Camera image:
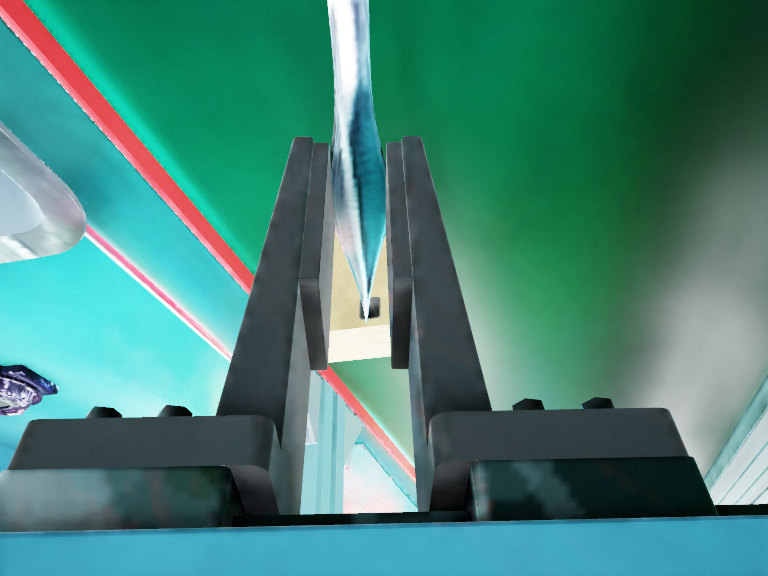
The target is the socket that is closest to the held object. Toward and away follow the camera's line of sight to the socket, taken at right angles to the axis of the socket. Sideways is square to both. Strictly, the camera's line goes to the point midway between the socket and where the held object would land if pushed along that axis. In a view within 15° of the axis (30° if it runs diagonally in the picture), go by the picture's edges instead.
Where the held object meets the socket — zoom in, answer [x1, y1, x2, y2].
[290, 240, 450, 400]
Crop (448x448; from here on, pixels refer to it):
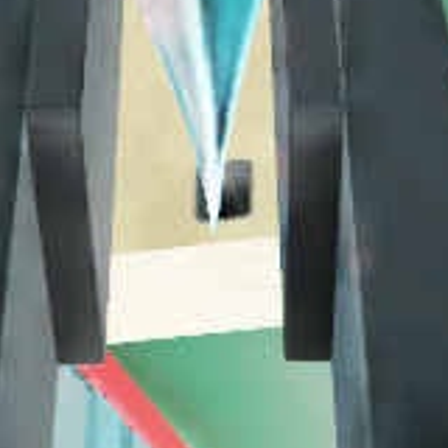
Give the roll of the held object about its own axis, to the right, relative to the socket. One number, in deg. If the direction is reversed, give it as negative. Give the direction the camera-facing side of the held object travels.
11
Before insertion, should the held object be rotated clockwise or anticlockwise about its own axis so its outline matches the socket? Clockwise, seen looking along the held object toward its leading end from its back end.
clockwise
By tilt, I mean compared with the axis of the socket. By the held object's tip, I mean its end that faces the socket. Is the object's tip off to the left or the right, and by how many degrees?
The left, 12°
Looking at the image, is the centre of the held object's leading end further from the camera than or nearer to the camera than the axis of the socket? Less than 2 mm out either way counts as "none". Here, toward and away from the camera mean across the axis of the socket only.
nearer
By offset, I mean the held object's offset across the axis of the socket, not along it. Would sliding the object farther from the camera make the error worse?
No
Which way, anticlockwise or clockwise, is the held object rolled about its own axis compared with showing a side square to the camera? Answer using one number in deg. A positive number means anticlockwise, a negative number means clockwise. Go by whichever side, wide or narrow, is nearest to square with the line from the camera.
8
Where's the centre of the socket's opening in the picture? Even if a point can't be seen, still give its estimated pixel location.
[223, 190]
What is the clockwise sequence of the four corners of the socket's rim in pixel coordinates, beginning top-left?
[198, 167], [250, 160], [250, 215], [196, 221]
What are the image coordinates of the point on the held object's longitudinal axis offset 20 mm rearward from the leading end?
[206, 114]
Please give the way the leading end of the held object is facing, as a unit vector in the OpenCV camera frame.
[0.00, 0.55, 0.83]
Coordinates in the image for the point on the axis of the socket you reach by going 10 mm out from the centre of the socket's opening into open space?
[201, 144]
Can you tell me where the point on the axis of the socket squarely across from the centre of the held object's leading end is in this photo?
[206, 155]
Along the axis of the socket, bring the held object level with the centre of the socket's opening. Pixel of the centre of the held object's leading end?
[230, 255]
